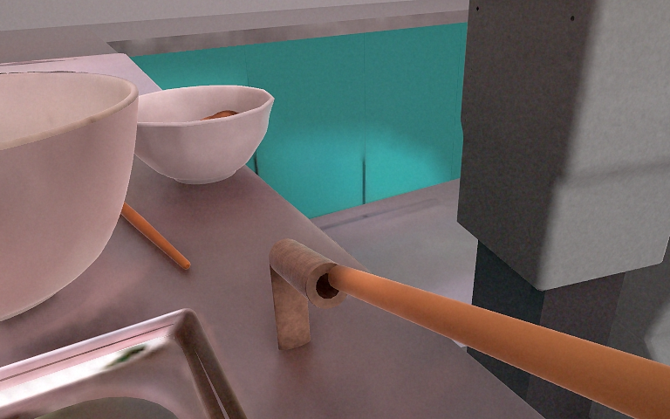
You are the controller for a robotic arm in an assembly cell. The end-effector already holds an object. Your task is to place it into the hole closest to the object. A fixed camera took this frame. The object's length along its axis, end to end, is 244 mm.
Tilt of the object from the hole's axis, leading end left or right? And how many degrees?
1 degree left

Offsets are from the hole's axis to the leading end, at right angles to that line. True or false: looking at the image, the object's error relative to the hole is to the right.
True

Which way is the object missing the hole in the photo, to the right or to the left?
It's missing it to the right.

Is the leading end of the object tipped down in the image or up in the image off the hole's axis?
Down

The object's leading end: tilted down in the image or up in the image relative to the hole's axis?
Down

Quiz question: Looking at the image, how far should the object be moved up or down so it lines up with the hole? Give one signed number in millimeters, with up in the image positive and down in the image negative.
-2.9 mm

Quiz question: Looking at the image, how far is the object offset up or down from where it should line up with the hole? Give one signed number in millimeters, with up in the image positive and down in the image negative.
+2.9 mm

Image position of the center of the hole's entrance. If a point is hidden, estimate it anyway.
(328, 285)

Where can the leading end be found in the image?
(337, 276)

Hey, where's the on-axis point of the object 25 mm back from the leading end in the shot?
(375, 290)

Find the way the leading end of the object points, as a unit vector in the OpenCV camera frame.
[-0.36, -0.01, 0.93]

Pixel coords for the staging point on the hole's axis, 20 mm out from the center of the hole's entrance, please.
(354, 304)

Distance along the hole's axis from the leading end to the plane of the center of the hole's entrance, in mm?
1.3 mm

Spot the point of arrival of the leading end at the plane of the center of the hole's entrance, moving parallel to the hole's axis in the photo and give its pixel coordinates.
(336, 275)
